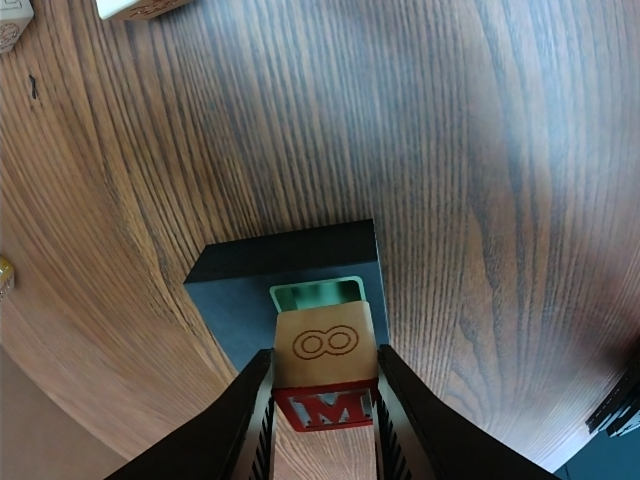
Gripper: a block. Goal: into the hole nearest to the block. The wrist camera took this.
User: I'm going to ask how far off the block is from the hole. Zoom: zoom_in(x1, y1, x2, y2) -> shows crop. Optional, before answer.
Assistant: zoom_in(170, 200, 440, 470)
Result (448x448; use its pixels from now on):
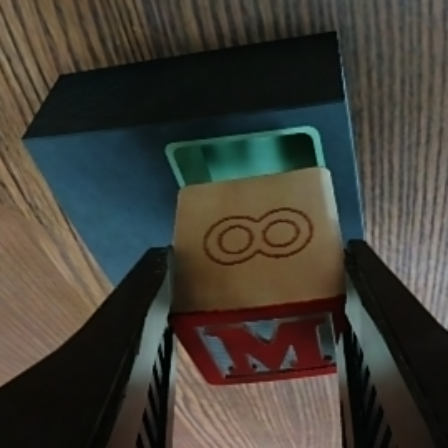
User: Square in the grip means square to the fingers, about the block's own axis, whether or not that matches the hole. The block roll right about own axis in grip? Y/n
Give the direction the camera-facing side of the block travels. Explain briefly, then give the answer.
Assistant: Across its leading end, its midline runs from (195, 232) to (335, 212)
Square in the fingers, that would run from (193, 224) to (334, 221)
So it's rolled about 11° left
Final answer: no
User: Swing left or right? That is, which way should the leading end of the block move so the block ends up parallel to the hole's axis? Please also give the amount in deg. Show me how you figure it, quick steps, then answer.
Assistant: Leading end at (264, 223)
30 mm back along its center line: (270, 349)
If it were straight, that would be at (254, 349)
The difference has a component of 15.4 px right
At about 5.7 px/mm, that's 15.4 / 5.7 = 2.7 mm
Its back end leans asin(2.7 / 30) = 5° that way, so its leading end points left
Final answer: right, 5°
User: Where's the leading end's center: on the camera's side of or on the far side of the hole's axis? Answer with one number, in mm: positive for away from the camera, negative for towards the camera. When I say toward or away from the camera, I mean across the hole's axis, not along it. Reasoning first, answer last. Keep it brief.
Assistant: Leading end at (264, 223), hole at (254, 190)
Gap along the axis ≈ 15.1 mm
Pushed straight in, it lands at (267, 174)
Its miss has a component of 17.2 px towards the camera
Scale that way ≈ 2.97 px/mm
Offset = 17.2 / 2.97 = 5.8 mm
Final answer: -5.8
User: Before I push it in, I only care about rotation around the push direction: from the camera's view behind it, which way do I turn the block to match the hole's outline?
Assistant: Counterclockwise
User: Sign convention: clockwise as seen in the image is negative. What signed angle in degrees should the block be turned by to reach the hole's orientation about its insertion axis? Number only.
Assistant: 2
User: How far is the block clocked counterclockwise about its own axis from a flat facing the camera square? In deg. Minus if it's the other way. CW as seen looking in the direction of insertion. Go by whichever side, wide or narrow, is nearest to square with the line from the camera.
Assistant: 8
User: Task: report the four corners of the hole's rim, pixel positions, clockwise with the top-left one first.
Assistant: (170, 148), (311, 131), (329, 226), (207, 237)
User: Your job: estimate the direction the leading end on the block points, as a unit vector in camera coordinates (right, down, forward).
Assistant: [-0.02, -0.55, 0.84]
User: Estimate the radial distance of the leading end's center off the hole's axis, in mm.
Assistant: 6.5 mm
